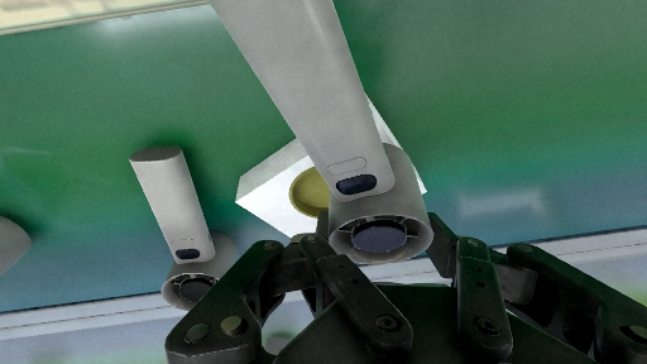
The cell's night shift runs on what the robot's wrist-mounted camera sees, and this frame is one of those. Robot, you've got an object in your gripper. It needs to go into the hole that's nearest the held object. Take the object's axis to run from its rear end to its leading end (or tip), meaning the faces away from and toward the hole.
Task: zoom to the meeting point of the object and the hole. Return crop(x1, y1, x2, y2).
crop(250, 10, 540, 300)
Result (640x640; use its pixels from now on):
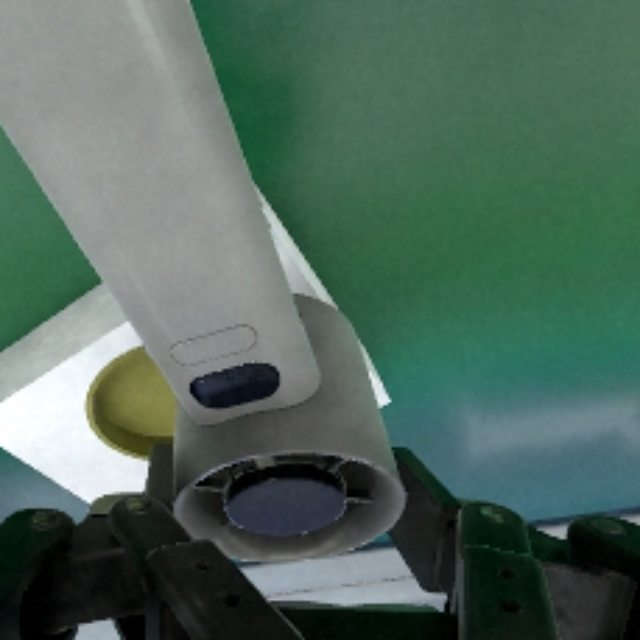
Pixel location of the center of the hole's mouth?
x=174, y=406
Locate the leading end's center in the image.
x=266, y=357
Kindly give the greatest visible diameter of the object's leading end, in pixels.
181 px
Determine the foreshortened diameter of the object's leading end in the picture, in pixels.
120 px
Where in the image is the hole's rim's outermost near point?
x=156, y=346
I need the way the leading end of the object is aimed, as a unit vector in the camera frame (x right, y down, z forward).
[0.02, -0.76, 0.65]
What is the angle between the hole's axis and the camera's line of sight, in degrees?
47 deg
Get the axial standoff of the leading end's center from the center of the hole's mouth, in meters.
0.0089 m
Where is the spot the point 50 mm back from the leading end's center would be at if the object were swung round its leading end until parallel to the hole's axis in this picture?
x=307, y=491
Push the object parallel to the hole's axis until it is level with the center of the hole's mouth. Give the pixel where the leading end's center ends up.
x=260, y=339
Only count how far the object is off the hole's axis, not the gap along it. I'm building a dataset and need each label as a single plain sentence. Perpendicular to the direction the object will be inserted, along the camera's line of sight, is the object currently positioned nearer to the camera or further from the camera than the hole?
It is positioned nearer to the camera.
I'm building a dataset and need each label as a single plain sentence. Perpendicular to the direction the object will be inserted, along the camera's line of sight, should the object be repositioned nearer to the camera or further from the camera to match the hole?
It should be repositioned further from the camera.
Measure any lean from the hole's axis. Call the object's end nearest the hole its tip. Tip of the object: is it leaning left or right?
Right.
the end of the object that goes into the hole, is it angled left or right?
right
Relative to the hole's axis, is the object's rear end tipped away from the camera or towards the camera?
away
